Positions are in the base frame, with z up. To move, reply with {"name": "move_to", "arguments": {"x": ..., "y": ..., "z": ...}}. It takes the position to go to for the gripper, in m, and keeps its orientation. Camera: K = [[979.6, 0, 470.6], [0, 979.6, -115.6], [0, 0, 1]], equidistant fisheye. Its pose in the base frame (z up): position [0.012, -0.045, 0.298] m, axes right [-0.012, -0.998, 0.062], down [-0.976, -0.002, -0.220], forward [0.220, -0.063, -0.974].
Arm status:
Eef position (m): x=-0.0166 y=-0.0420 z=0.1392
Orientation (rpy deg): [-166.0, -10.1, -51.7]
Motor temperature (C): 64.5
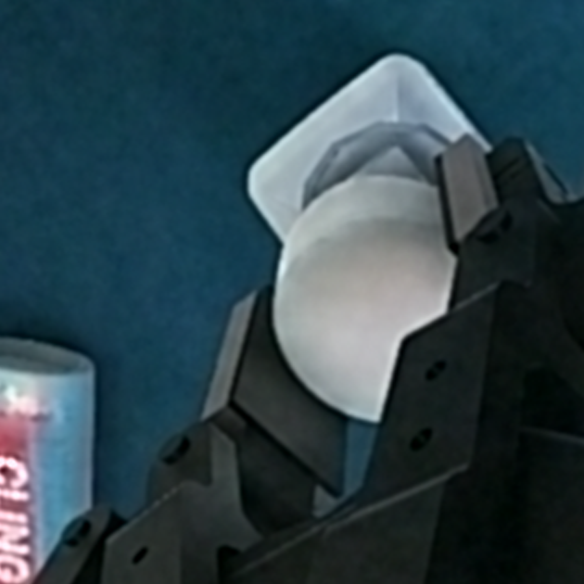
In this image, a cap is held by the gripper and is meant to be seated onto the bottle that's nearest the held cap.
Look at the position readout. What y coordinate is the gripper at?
-0.0420 m
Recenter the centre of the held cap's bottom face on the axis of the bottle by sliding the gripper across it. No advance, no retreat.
{"name": "move_to", "arguments": {"x": -0.0075, "y": -0.0430, "z": 0.1392}}
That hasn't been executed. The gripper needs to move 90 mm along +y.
{"name": "move_to", "arguments": {"x": -0.0166, "y": 0.0480, "z": 0.1392}}
